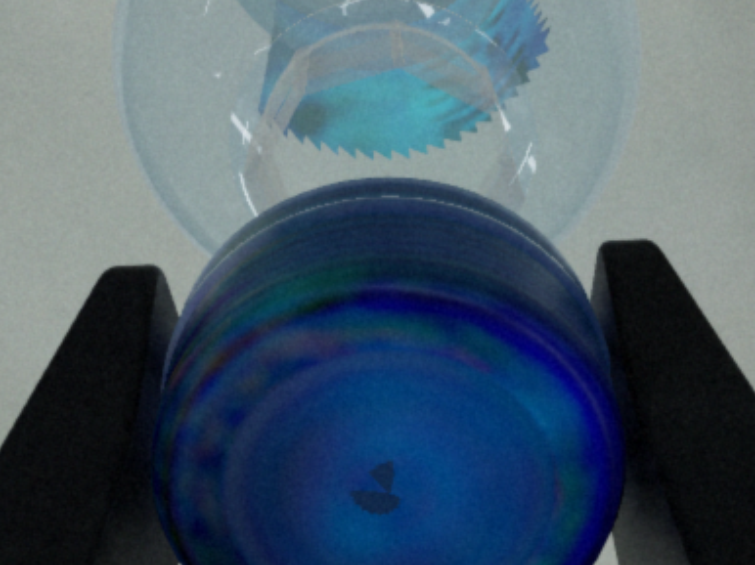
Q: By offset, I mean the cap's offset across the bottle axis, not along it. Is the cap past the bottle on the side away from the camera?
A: Yes

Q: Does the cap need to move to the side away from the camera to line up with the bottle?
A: No

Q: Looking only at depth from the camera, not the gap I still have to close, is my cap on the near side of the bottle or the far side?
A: It's on the far side.
